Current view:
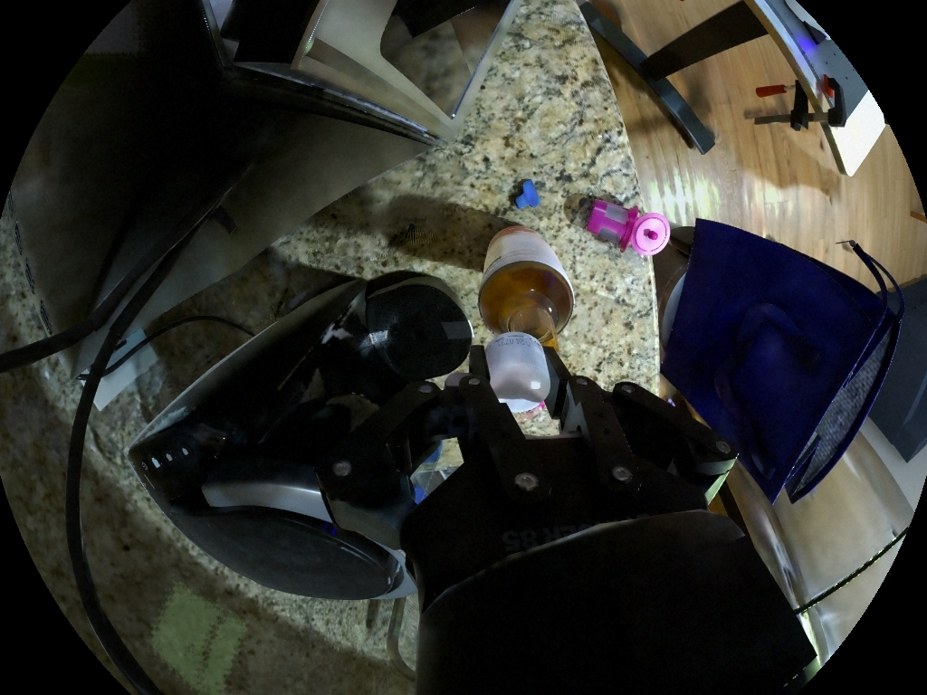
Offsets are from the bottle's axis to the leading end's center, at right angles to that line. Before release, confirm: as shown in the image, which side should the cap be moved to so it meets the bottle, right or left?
Right

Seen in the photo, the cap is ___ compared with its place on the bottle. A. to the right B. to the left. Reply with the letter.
B

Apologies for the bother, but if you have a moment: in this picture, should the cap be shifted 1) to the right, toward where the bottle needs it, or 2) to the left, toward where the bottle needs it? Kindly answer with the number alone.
1

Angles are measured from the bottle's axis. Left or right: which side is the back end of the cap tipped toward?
Right

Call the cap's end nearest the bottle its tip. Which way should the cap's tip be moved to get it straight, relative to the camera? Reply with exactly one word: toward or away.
away
